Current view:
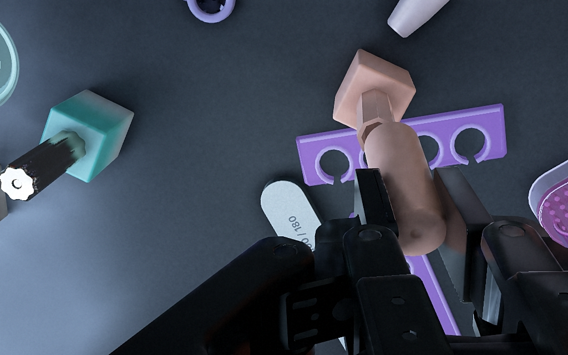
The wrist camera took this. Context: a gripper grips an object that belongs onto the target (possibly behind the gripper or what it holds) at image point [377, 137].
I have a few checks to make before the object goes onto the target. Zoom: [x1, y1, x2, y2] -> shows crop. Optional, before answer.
[310, 80, 490, 260]
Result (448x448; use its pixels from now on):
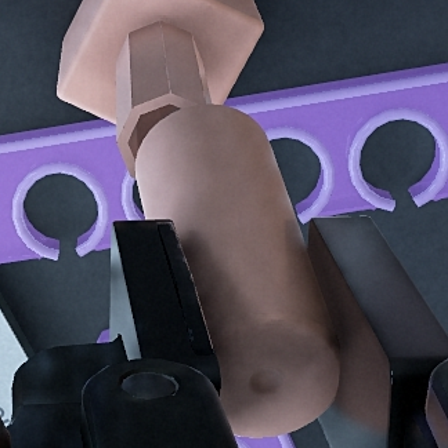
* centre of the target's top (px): (168, 142)
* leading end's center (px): (203, 164)
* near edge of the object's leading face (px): (195, 105)
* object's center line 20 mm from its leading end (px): (226, 245)
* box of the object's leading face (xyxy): [135, 104, 272, 222]
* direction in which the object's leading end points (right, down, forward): [0.01, -0.53, 0.85]
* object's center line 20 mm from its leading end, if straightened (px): (212, 216)
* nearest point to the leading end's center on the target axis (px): (169, 151)
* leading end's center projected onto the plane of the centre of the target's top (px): (201, 156)
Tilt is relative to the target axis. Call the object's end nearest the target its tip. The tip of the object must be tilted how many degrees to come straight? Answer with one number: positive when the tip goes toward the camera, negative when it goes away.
-12°
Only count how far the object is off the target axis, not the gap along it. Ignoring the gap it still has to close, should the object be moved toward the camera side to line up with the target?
Yes
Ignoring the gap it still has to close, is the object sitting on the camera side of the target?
No
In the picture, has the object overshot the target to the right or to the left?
It has overshot to the right.
